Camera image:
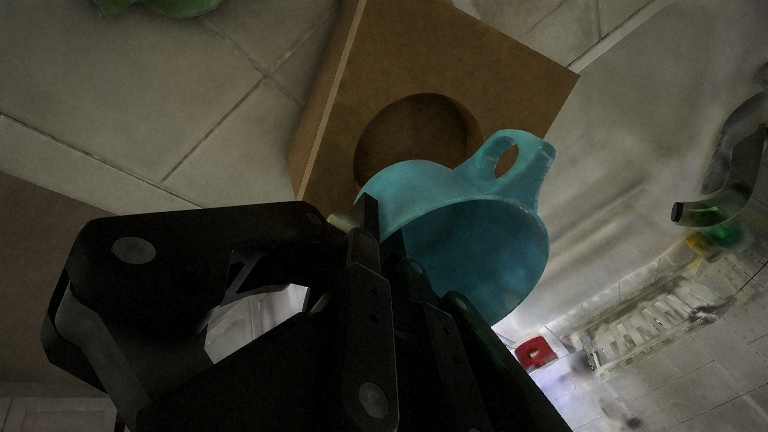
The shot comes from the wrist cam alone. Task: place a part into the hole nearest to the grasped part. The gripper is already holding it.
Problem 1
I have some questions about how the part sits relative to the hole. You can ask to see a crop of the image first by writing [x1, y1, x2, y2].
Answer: [250, 10, 580, 340]
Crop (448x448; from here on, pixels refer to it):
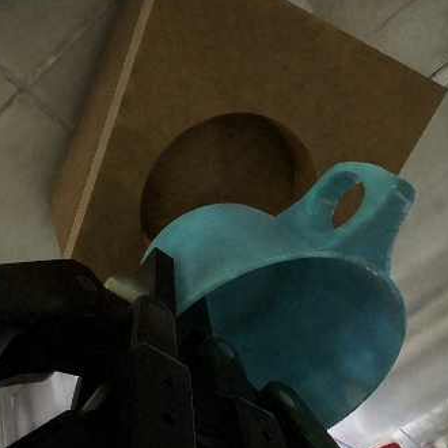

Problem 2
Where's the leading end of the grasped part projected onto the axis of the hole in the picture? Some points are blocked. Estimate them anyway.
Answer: (237, 217)

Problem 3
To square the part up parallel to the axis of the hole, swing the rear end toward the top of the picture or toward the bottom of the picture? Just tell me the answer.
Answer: up

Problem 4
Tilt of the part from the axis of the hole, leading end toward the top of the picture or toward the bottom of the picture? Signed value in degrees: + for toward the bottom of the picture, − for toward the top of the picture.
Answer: -8

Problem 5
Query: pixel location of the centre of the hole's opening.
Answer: (231, 209)

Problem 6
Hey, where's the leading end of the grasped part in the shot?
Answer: (212, 269)

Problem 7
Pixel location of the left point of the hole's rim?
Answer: (139, 216)

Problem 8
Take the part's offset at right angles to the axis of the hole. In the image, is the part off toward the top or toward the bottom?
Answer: Bottom

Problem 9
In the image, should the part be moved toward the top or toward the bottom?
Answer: Top

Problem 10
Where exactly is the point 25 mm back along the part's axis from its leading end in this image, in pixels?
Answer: (231, 305)

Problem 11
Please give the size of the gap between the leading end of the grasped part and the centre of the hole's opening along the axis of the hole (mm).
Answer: 9

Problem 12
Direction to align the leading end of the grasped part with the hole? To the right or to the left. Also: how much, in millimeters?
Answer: 10 mm right

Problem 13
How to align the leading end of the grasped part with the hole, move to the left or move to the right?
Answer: right

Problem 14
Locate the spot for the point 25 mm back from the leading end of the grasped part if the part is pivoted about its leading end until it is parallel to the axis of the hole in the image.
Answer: (229, 298)

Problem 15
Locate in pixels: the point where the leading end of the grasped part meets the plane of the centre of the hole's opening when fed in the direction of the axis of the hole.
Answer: (207, 260)

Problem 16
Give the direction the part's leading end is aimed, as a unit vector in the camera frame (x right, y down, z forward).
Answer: [-0.25, -0.59, 0.77]

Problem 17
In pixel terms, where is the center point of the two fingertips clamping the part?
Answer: (159, 282)
